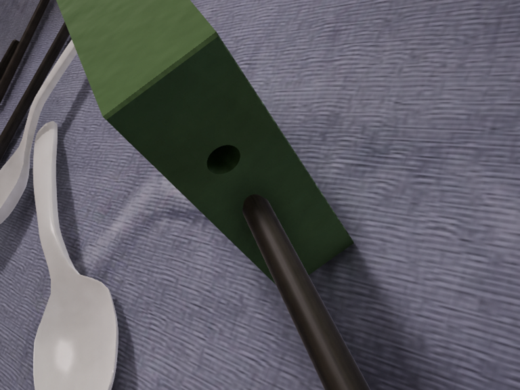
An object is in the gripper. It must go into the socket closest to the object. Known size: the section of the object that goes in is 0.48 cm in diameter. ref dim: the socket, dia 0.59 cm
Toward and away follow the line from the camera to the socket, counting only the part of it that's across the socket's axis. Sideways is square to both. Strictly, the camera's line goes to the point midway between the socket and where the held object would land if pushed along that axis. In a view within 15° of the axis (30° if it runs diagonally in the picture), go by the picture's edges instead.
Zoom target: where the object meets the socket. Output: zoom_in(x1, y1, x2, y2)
zoom_in(120, 90, 370, 340)
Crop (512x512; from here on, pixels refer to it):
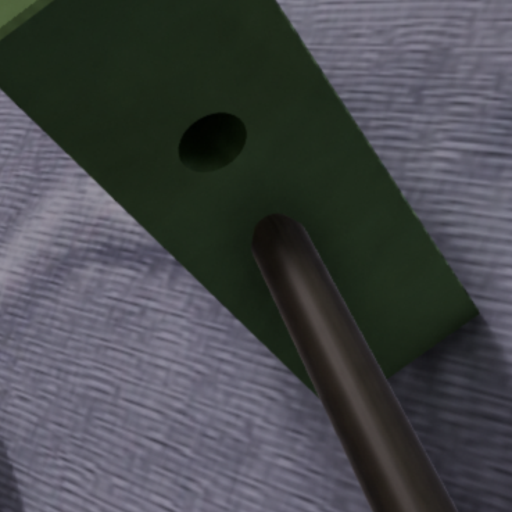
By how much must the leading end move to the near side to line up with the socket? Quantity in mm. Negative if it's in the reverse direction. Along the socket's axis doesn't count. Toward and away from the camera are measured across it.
2.6
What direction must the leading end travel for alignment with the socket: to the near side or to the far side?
near side
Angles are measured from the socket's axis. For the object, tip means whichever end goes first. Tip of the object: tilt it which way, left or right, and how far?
4.0° to the left
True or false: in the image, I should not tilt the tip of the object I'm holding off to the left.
False
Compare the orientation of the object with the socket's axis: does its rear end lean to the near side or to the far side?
near side
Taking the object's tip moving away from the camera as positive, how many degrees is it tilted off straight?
1.6°
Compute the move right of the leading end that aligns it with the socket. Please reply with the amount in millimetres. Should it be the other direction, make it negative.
-0.4
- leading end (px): [272, 228]
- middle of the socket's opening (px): [212, 143]
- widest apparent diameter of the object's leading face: 57 px
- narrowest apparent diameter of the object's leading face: 39 px
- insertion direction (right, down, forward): [-0.41, -0.63, 0.67]
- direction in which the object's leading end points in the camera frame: [-0.34, -0.64, 0.69]
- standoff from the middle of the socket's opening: 9.1 mm
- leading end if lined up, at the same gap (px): [255, 212]
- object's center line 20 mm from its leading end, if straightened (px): [393, 421]
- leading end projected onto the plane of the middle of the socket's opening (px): [229, 159]
